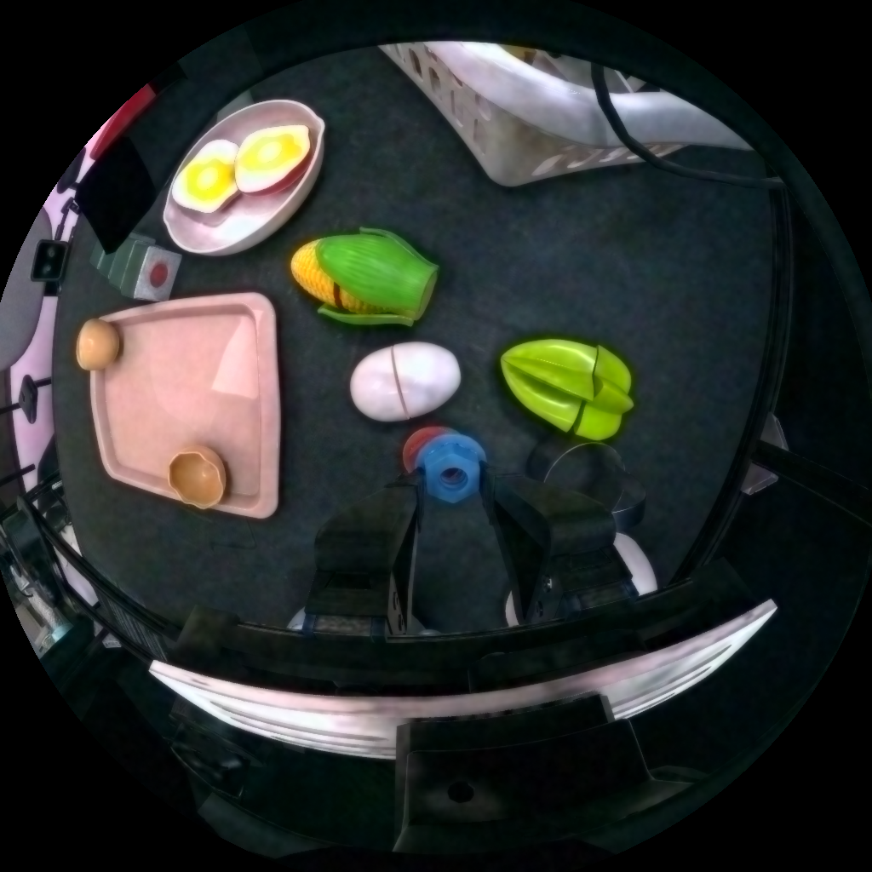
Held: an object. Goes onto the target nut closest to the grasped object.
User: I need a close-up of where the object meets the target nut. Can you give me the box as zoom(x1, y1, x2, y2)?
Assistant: zoom(380, 390, 510, 520)
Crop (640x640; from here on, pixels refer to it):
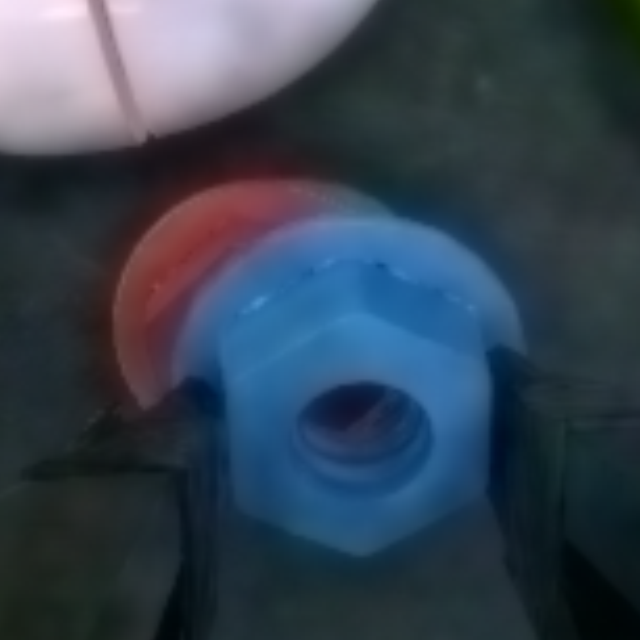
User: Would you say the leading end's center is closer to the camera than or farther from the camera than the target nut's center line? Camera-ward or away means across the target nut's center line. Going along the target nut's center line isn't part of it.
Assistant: Closer
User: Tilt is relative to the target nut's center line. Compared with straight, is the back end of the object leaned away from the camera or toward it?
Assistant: Away from the camera
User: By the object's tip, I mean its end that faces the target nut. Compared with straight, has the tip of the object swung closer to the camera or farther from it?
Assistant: closer
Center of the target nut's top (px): (267, 363)
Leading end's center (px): (348, 367)
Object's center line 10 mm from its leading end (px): (357, 424)
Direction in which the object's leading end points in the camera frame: [-0.04, -0.44, 0.89]
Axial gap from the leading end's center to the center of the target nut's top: 13.1 mm
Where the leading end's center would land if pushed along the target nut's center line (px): (341, 323)
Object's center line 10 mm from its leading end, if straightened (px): (355, 405)
